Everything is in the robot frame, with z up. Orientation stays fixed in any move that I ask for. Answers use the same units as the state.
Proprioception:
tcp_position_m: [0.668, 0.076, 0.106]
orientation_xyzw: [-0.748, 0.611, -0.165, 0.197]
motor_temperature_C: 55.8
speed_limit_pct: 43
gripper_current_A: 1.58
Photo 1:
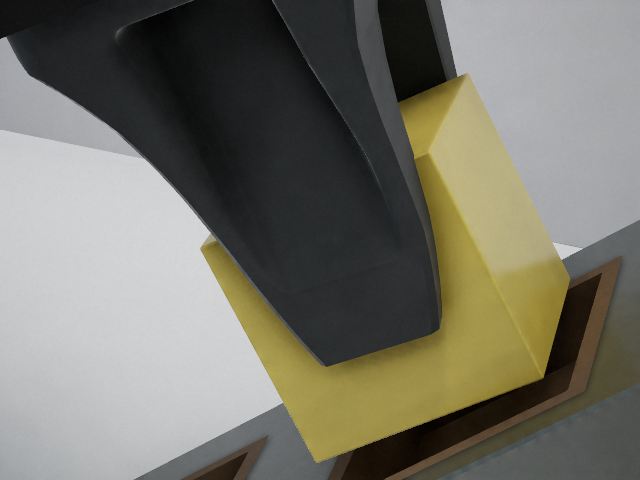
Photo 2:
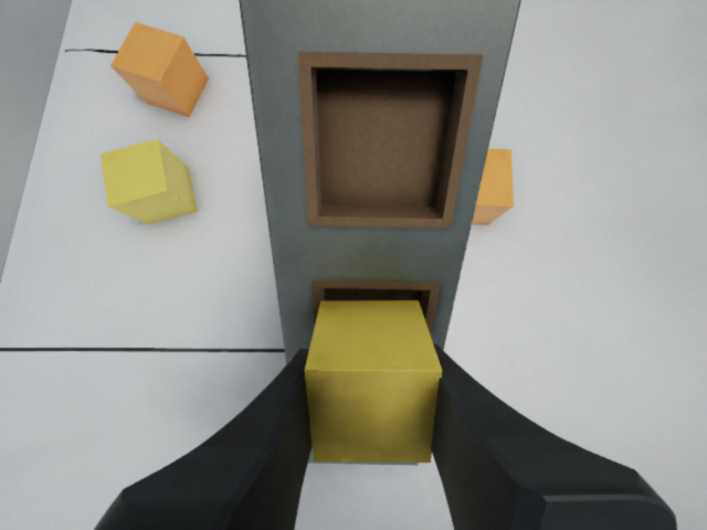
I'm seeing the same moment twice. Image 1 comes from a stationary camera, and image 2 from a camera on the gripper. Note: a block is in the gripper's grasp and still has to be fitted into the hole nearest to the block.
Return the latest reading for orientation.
[-0.748, 0.611, -0.165, 0.197]
